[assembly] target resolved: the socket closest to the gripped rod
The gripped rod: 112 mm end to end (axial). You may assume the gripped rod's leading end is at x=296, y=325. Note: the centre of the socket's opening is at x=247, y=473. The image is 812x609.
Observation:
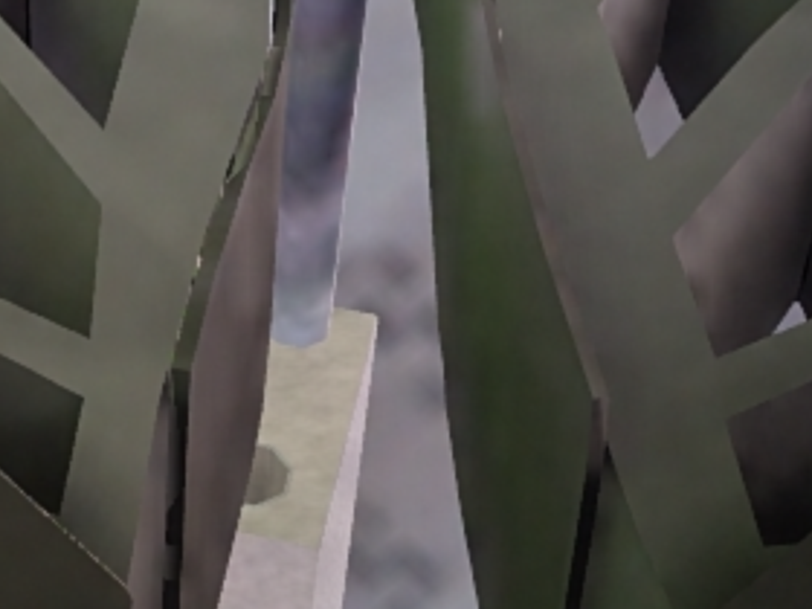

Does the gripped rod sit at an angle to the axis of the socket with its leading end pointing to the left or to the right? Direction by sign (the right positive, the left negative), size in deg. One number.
-1
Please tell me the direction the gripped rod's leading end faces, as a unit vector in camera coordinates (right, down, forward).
[-0.04, 0.79, 0.61]
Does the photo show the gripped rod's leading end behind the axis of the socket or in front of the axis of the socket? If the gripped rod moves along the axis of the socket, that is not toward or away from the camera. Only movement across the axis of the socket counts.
in front
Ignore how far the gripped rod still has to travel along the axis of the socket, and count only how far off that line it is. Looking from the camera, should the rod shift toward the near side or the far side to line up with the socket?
Far side
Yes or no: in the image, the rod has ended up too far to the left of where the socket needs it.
No
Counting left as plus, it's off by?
-2.6 mm
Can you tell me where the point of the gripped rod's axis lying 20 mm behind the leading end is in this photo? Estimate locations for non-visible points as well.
x=322, y=83
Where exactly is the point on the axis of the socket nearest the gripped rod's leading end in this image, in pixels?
x=261, y=295
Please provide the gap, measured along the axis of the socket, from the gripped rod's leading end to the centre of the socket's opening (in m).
0.0180 m
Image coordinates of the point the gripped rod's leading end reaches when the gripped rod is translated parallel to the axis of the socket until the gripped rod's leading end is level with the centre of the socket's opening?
x=279, y=503
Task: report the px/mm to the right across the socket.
13.5
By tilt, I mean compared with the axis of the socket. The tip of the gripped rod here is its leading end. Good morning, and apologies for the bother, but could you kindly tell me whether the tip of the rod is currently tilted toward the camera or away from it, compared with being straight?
Toward
